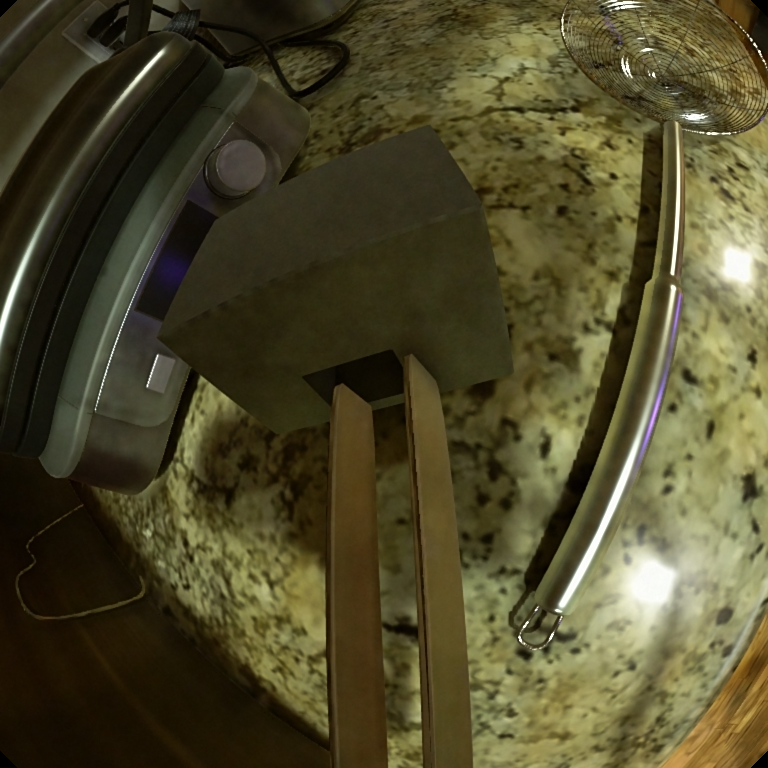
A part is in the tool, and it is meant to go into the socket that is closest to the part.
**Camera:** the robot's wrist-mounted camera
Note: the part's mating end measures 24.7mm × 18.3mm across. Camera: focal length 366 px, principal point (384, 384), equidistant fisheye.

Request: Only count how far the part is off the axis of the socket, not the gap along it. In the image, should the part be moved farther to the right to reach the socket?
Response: No
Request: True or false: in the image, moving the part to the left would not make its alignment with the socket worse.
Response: True
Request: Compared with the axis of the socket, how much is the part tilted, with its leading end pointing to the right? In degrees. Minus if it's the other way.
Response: 1.4
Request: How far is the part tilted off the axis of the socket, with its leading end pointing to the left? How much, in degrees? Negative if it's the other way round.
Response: -1.4
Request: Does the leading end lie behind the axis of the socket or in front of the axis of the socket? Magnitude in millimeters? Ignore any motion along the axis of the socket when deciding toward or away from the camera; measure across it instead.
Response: In front, 0.4 mm
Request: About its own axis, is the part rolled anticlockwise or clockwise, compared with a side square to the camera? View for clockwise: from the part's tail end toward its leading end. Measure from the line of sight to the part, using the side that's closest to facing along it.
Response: Anticlockwise
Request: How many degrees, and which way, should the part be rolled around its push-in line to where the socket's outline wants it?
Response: 11.1° clockwise.
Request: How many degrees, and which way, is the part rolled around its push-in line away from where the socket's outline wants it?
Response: 11.1° counterclockwise.
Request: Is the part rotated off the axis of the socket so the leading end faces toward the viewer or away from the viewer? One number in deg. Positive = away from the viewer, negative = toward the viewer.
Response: 1.0
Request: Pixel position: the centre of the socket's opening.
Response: (360, 383)
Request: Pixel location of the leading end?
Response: (385, 383)
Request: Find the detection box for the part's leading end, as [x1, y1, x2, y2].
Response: [333, 351, 437, 409]
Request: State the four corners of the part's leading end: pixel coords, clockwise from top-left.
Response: (333, 384), (410, 351), (437, 382), (365, 409)
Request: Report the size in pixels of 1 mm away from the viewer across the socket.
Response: 2.1
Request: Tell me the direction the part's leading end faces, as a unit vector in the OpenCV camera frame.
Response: [-0.03, -0.80, 0.59]
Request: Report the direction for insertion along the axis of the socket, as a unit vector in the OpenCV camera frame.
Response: [-0.06, -0.81, 0.58]
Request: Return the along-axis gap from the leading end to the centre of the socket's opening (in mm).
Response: 0.8 mm
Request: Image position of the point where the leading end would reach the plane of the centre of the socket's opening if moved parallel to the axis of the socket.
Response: (385, 381)
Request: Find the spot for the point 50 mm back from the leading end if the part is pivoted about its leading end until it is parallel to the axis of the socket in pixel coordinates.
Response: (399, 569)
